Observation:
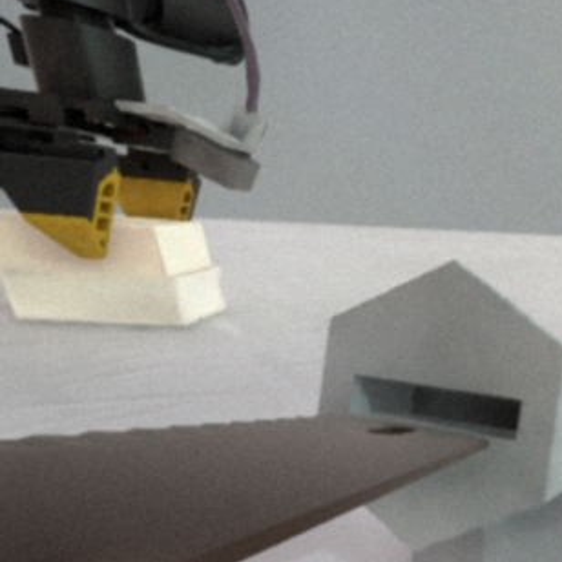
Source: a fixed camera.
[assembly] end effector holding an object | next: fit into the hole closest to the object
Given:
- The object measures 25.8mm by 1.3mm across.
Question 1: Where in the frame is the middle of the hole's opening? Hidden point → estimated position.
(432, 406)
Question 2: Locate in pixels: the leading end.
(417, 429)
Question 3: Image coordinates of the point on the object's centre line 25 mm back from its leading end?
(341, 444)
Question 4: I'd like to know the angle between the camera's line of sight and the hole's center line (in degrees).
26.4
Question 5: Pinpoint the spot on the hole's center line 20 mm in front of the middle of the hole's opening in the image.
(364, 404)
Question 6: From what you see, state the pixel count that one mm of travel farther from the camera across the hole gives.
5.3
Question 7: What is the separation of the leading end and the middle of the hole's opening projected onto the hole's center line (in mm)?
3.1
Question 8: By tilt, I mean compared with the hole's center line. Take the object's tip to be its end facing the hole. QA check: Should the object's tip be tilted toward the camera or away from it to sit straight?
The tip should be tilted 7.6° toward the camera.
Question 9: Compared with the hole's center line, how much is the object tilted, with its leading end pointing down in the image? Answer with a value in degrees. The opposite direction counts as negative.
-2.4
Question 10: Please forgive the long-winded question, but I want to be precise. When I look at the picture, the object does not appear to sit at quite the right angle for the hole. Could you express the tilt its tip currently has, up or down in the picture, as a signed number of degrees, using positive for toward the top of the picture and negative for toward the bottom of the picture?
+2.4°
